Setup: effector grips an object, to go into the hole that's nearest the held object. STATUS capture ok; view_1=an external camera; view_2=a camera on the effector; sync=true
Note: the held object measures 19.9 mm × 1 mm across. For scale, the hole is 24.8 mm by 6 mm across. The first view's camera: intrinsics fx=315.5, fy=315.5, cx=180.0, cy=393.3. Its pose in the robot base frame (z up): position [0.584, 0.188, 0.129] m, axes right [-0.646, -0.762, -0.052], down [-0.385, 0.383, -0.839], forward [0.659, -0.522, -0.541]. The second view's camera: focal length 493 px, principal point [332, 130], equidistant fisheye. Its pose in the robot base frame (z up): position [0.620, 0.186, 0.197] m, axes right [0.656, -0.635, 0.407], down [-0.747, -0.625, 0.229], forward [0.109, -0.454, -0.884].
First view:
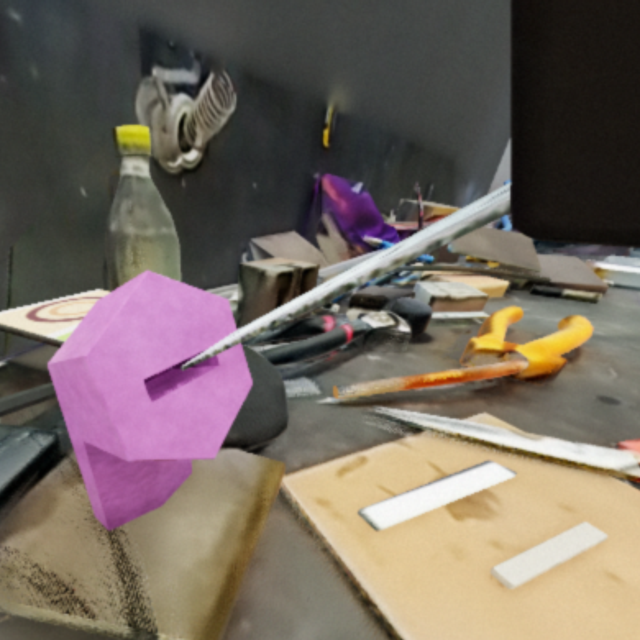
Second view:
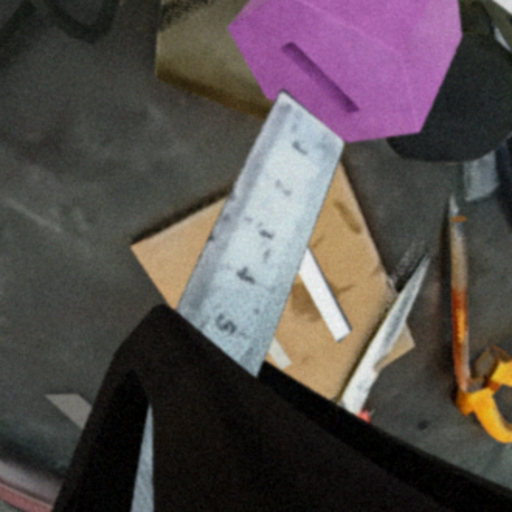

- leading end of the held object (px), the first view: [209, 350]
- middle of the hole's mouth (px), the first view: [184, 372]
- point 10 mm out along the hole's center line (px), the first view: [209, 370]
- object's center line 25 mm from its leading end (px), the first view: [294, 306]
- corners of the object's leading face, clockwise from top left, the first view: [179, 367], [233, 332], [235, 335], [182, 371]
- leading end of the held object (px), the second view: [315, 114]
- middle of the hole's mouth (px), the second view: [321, 79]
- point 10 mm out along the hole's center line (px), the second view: [301, 110]
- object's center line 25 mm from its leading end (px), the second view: [275, 206]
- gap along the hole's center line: 10.9 mm
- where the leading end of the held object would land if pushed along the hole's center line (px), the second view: [336, 79]
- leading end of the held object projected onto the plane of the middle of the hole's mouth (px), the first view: [182, 354]
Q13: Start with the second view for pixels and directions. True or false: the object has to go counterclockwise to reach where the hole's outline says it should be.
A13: False.
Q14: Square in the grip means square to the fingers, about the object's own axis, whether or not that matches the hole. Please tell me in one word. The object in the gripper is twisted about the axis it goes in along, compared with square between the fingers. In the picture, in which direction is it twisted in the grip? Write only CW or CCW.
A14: CCW
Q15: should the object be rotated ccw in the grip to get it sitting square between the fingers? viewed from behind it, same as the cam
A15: no
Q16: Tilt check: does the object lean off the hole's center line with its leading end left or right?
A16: left
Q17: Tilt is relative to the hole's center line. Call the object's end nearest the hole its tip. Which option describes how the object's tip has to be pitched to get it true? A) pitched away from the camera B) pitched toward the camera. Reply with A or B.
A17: B
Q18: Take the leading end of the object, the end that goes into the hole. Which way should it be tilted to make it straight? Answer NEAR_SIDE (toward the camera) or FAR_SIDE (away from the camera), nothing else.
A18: NEAR_SIDE
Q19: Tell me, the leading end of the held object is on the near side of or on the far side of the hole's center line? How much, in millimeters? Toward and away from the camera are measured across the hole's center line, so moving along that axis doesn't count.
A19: 3.7 mm to the near side
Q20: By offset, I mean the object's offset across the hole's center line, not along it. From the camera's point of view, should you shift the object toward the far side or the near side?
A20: The far side
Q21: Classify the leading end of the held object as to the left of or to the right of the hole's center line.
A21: right
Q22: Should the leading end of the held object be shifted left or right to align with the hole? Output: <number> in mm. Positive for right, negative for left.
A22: -3.1
